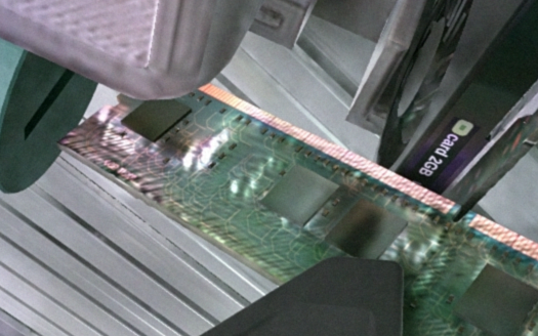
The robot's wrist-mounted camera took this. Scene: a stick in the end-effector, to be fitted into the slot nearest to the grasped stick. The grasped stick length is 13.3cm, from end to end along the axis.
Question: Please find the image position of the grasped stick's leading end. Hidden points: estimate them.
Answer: [112, 102]

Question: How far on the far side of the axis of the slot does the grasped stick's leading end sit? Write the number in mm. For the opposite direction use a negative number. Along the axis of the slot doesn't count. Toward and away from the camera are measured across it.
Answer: 0

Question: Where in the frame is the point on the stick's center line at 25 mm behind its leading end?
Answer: [201, 151]

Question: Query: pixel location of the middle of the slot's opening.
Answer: [65, 78]

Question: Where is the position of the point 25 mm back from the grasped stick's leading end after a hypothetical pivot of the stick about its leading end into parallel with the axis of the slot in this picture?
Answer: [221, 152]

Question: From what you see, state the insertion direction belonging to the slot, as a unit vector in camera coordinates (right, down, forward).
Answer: [-0.91, -0.42, 0.04]

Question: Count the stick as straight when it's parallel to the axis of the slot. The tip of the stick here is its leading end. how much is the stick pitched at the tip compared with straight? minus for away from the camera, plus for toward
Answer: -26.4°

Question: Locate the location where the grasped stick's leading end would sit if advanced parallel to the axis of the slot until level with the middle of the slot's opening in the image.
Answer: [64, 80]
